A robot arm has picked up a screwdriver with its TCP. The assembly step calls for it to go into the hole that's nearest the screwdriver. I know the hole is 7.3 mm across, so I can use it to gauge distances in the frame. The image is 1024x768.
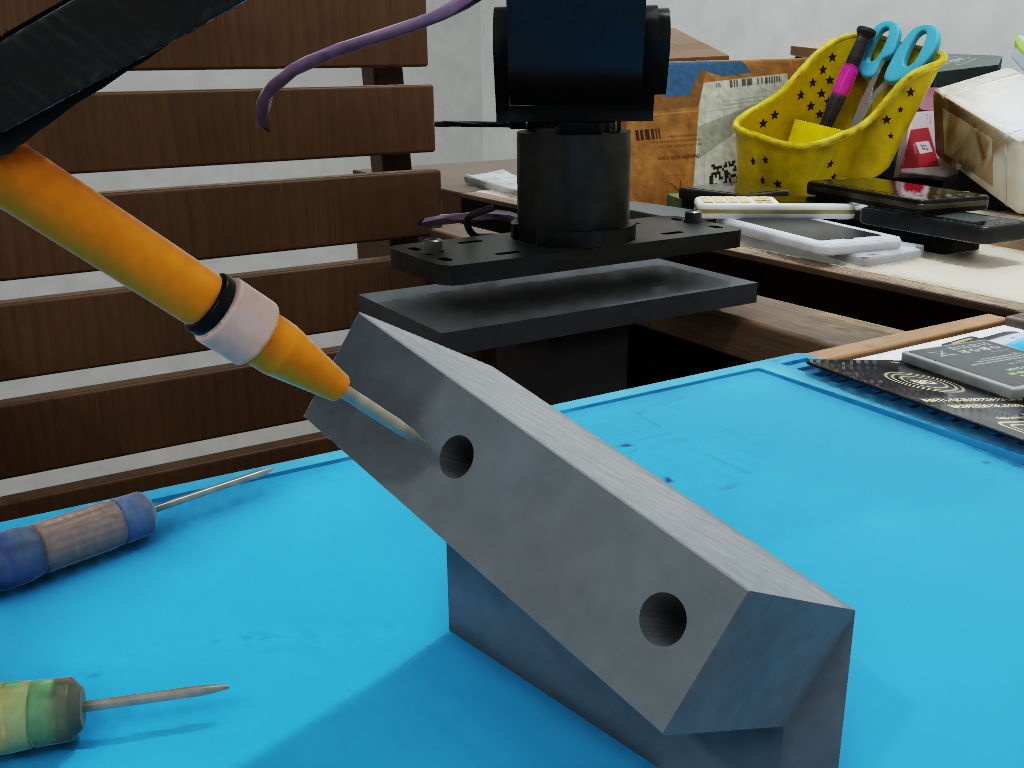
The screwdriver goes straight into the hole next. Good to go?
Not yet. Tilt the screwdriver's back end 14.1 degrees down in the image and 12.3 degrees closer to the camera, pivoting on its leading end. Move the screwdriver 1.6 mm closer to the camera. Then push it straight in.
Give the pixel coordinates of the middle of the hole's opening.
[456, 456]
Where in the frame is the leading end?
[423, 443]
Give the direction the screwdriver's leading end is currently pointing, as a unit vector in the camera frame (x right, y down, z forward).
[0.65, 0.49, 0.58]
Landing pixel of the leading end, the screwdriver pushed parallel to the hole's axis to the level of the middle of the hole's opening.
[450, 450]
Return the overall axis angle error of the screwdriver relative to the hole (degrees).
18.6 degrees
